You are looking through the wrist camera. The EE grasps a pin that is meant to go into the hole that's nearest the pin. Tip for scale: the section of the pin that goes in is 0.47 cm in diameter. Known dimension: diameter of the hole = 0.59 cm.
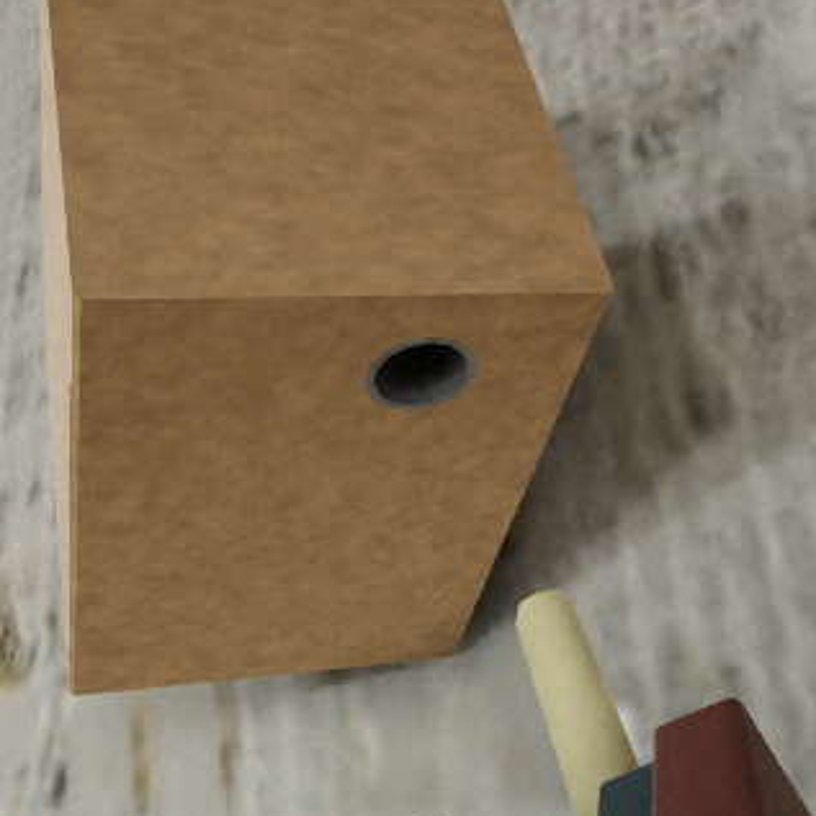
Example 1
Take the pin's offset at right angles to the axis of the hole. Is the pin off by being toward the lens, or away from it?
Away from the lens, 2.5 mm.
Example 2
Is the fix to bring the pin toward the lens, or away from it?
Toward the lens, 2.5 mm.
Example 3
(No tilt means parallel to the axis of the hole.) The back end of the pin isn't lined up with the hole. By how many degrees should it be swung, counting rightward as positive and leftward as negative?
-3.8°
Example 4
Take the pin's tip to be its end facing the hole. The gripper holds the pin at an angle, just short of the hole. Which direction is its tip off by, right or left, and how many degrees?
Left, 3.8 degrees
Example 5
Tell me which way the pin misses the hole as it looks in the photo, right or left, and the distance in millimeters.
Right, 3.1 millimeters
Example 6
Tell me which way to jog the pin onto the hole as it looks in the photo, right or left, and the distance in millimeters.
Left, 3.1 millimeters
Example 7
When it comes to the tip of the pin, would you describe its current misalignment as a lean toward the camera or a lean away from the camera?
Toward
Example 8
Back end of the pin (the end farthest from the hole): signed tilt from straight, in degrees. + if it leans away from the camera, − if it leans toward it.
12.8°
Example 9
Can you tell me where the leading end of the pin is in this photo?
(538, 598)
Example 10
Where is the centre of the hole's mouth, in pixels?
(421, 374)
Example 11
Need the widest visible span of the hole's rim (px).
97 px
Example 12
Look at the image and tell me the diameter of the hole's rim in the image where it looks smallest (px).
58 px
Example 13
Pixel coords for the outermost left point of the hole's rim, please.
(374, 387)
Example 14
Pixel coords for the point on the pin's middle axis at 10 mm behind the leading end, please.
(601, 770)
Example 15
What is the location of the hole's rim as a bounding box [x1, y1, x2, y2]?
[373, 342, 468, 404]
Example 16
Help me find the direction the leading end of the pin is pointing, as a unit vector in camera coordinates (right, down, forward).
[-0.32, -0.87, 0.37]
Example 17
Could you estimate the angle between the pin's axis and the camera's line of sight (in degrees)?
75.7°
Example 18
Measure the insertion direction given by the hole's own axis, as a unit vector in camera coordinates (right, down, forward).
[-0.23, -0.79, 0.57]
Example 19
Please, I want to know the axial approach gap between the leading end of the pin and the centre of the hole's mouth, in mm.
15.6 mm
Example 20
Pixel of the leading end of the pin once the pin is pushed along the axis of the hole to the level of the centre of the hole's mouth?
(476, 384)
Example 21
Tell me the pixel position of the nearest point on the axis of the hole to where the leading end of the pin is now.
(479, 594)
